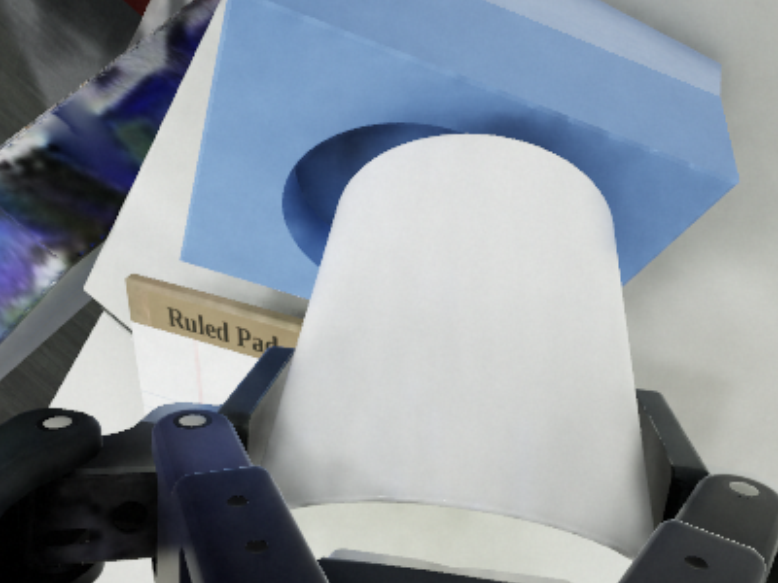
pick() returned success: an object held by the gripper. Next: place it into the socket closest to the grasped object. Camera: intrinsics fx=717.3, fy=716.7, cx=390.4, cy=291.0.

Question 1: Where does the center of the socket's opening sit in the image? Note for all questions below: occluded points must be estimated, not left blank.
(412, 225)
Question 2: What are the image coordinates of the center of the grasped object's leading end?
(471, 236)
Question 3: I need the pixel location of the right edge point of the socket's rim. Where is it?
(545, 239)
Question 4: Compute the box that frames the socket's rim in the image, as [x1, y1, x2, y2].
[282, 122, 547, 302]
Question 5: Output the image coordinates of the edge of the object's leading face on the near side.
(488, 131)
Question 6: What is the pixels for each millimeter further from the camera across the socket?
2.5
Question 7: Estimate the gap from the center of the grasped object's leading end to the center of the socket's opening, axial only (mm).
10.5 mm
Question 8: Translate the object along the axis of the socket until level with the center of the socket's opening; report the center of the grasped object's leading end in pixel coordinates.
(473, 204)
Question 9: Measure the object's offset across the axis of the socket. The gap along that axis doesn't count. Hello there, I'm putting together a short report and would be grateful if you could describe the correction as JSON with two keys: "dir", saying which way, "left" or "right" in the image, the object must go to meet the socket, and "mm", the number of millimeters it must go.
{"dir": "left", "mm": 14.9}
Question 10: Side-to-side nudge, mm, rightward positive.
-14.9 mm
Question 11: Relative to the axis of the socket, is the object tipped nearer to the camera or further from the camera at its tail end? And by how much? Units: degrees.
nearer, 0.1 degrees
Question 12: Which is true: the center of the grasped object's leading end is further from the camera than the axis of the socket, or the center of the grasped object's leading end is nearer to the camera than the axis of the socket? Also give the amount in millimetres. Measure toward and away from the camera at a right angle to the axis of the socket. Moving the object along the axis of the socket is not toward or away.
nearer, 10.2 mm
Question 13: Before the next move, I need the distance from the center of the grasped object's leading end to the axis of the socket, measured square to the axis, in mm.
18.0 mm
